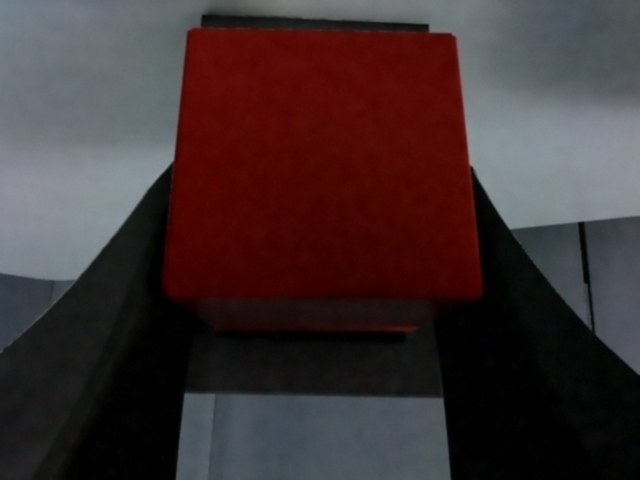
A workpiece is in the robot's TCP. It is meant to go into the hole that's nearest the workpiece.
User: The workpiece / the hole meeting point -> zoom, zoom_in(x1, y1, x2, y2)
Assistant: zoom_in(150, 100, 480, 430)
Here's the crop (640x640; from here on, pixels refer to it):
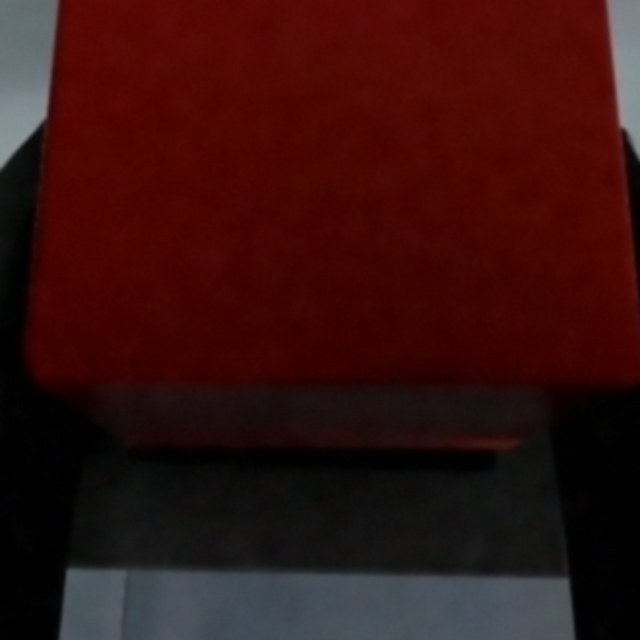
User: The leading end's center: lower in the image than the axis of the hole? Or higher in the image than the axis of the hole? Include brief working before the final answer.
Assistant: Leading end at (321, 265), hole at (316, 284)
Gap along the axis ≈ 8.6 mm
Pushed straight in, it lands at (320, 279)
Its miss has a component of 5.2 px up in the image
Scale that way ≈ 6.71 px/mm
Offset = 5.2 / 6.71 = 0.8 mm
Answer: higher
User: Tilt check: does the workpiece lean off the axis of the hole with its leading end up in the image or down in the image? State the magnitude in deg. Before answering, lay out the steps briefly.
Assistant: Leading end at (321, 265)
30 mm back along its center line: (327, 178)
If it were straight, that would be at (329, 196)
The difference has a component of 17.9 px up in the image
At about 8.99 px/mm, that's 17.9 / 8.99 = 2.0 mm
Its back end leans asin(2.0 / 30) = 4° that way, so its leading end points down in the image
Answer: down, 4 deg
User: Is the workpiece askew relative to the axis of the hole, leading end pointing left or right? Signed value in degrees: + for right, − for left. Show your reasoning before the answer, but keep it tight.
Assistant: Leading end at (321, 265)
30 mm back along its center line: (327, 178)
If it were straight, that would be at (329, 196)
The difference has a component of 2.1 px left
At about 9.45 px/mm, that's 2.1 / 9.45 = 0.2 mm
Its back end leans asin(0.2 / 30) = 0° that way
Answer: 0
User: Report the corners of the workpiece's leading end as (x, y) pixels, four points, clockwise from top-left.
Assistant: (149, 99), (492, 103), (513, 449), (127, 449)
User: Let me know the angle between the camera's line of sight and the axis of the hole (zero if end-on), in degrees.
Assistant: 13 deg
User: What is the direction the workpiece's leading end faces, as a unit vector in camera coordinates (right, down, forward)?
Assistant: [-0.03, 0.30, 0.95]
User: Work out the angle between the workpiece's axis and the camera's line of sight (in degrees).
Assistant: 18 deg
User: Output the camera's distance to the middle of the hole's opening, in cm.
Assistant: 13.6 cm
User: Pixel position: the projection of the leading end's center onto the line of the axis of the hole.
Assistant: (317, 270)
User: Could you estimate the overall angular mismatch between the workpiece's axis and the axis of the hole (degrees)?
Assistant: 4 deg
